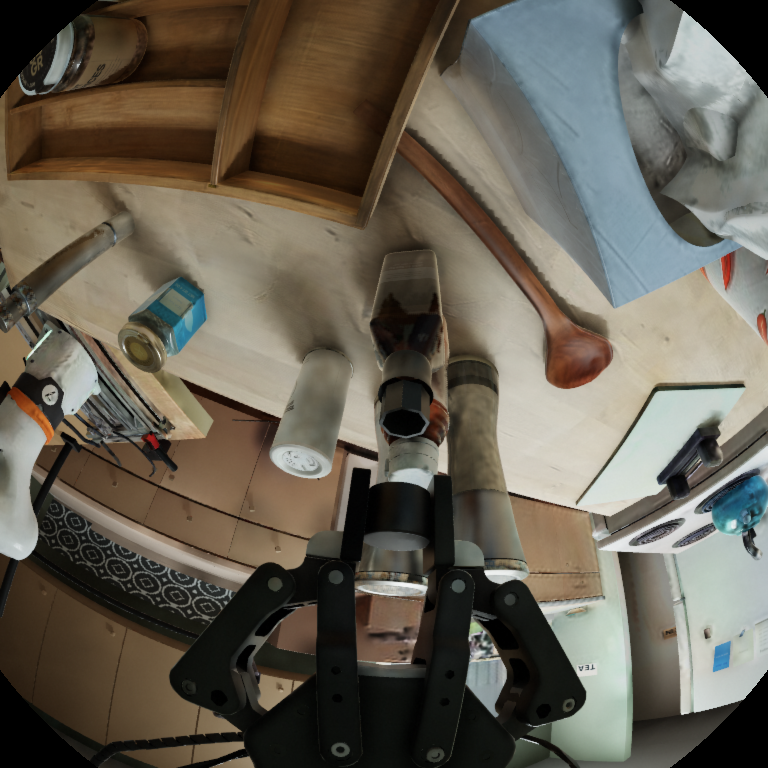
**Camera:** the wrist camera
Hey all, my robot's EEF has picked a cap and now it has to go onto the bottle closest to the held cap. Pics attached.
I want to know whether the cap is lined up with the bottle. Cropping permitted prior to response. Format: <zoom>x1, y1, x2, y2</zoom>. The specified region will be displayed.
<zoom>300, 370, 490, 560</zoom>
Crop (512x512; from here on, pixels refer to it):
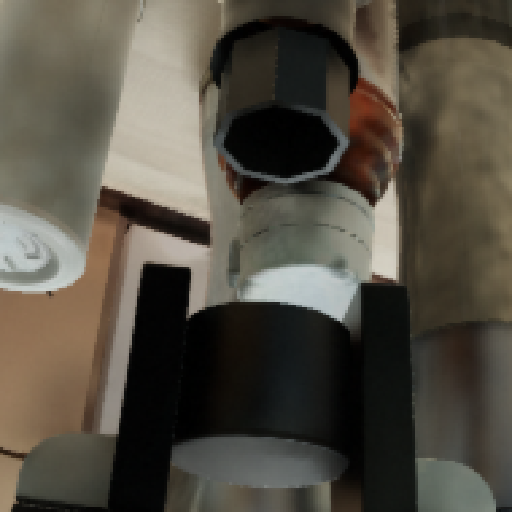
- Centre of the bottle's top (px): [279, 144]
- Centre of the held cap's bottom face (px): [266, 339]
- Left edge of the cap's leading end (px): [181, 332]
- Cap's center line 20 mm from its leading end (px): [257, 463]
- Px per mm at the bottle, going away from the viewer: 3.9
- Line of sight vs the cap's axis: 65°
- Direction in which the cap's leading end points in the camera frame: [0.09, -0.72, 0.69]
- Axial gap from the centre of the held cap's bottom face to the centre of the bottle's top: 28.5 mm
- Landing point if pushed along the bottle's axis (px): [277, 187]
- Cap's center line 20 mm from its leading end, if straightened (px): [256, 462]
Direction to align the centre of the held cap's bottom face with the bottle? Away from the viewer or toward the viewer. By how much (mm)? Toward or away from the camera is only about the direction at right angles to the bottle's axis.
Toward, 12.0 mm
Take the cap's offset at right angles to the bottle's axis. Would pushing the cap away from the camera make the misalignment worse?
Yes
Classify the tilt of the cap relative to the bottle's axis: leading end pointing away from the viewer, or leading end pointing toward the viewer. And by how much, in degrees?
Toward, 1°
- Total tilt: 1°
